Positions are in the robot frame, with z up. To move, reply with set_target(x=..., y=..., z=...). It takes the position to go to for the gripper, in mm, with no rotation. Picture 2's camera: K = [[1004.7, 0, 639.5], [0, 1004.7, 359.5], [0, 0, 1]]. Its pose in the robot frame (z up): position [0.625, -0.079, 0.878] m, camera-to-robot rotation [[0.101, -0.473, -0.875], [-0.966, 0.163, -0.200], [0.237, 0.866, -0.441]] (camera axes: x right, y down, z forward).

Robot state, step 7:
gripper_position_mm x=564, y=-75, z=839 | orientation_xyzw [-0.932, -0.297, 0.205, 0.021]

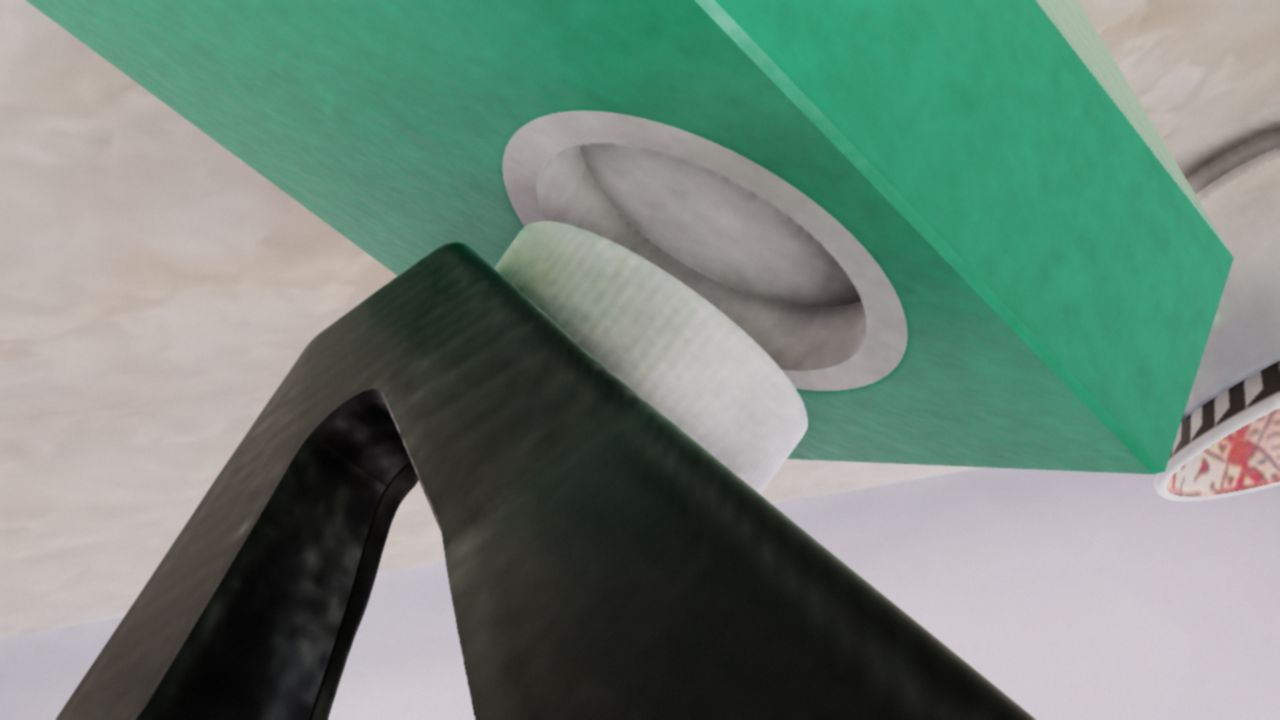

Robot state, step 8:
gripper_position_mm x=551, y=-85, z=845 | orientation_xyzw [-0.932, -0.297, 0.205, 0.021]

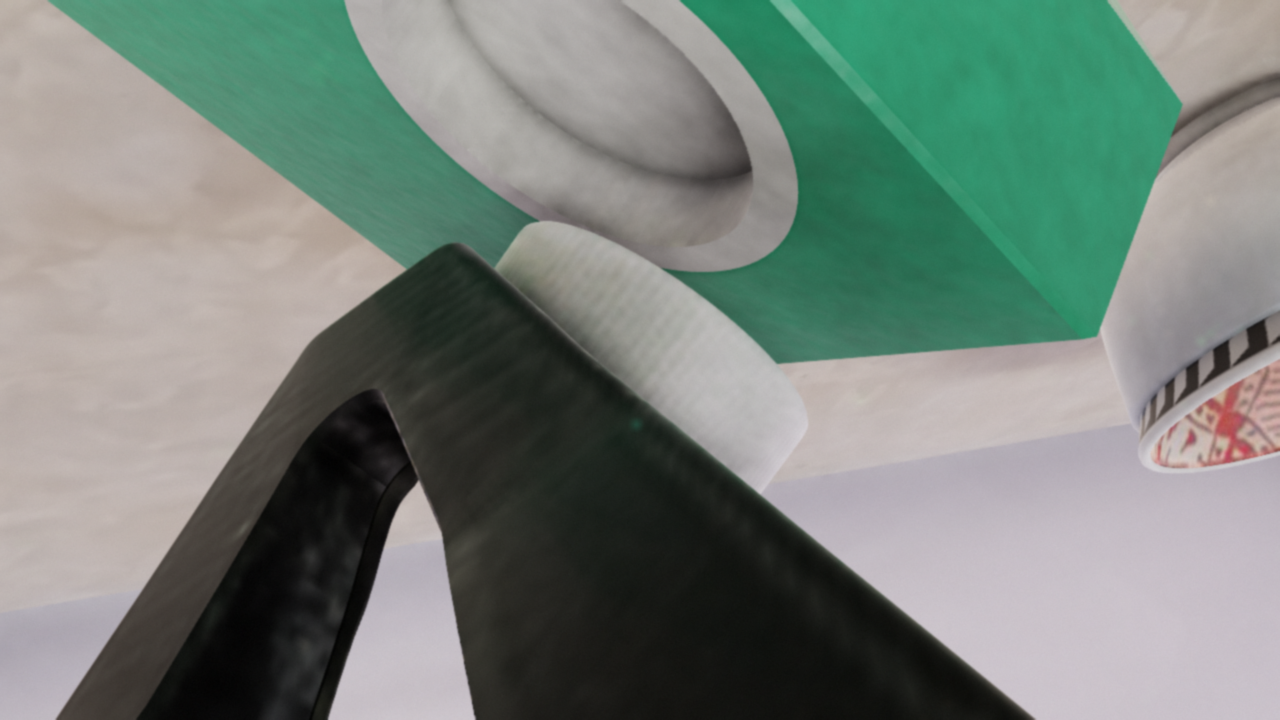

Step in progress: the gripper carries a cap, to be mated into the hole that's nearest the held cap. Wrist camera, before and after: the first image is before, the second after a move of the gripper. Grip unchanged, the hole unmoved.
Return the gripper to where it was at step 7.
set_target(x=564, y=-75, z=839)

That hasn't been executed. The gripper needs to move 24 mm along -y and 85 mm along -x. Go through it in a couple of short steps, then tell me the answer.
Now at x=551, y=-85, z=845
Move by x=-85, y=-24, z=0
x: 551 - 85 = 466
y: -85 - 24 = -109
z: 845 + 0 = 845
=> set_target(x=466, y=-109, z=845)
